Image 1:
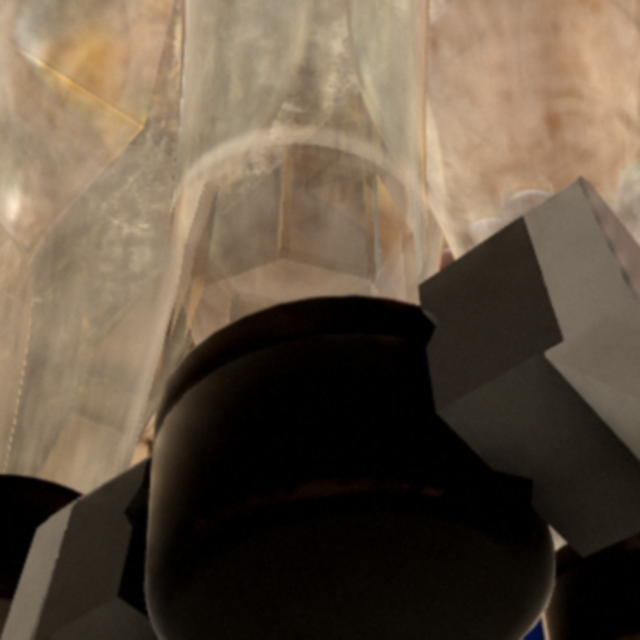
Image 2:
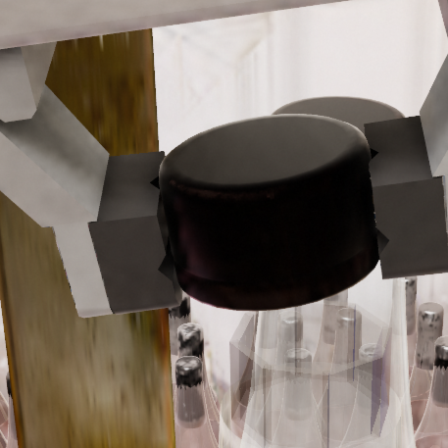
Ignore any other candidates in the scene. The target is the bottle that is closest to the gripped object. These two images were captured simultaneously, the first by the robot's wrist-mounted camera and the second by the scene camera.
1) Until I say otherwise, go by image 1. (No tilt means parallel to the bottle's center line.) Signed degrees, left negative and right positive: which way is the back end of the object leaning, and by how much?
+5°
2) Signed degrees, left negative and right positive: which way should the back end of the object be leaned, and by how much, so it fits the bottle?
-5°
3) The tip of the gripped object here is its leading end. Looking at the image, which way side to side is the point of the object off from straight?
Left
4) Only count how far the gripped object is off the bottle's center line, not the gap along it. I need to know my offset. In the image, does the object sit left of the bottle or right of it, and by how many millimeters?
Right of it, 3.5 mm
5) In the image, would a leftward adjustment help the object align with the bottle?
Yes
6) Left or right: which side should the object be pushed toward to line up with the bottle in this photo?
left
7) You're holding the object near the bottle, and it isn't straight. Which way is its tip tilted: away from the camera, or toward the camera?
away
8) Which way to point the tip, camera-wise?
Toward the camera.
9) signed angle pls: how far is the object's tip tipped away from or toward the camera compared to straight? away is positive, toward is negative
+5°
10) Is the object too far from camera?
No
